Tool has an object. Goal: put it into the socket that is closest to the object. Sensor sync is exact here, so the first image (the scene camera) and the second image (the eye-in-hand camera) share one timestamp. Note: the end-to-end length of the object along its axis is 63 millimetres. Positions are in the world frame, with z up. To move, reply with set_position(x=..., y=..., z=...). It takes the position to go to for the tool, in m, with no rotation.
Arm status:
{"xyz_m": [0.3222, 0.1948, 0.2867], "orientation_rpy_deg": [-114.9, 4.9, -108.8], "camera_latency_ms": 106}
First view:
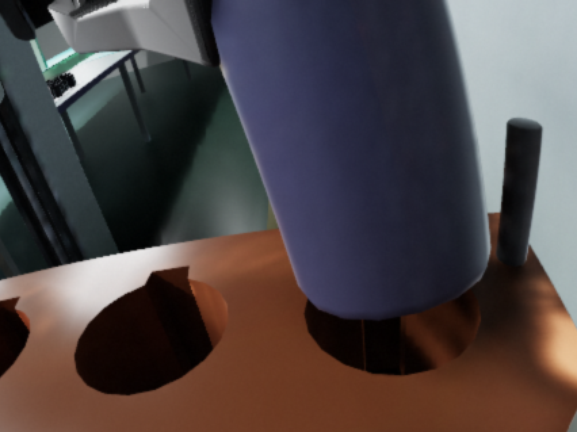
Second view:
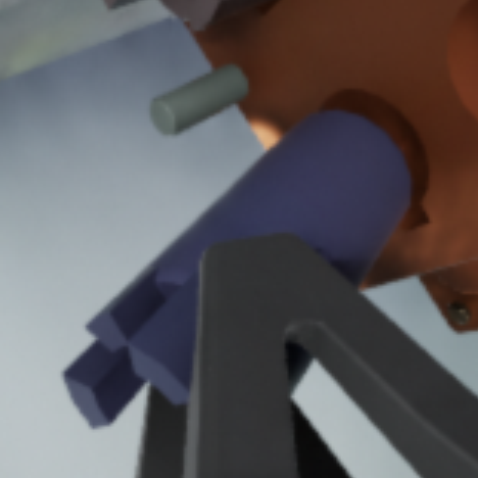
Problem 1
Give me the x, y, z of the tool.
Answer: [0.3222, 0.1948, 0.2867]
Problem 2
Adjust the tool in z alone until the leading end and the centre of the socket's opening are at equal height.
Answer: set_position(x=0.3222, y=0.1948, z=0.2791)
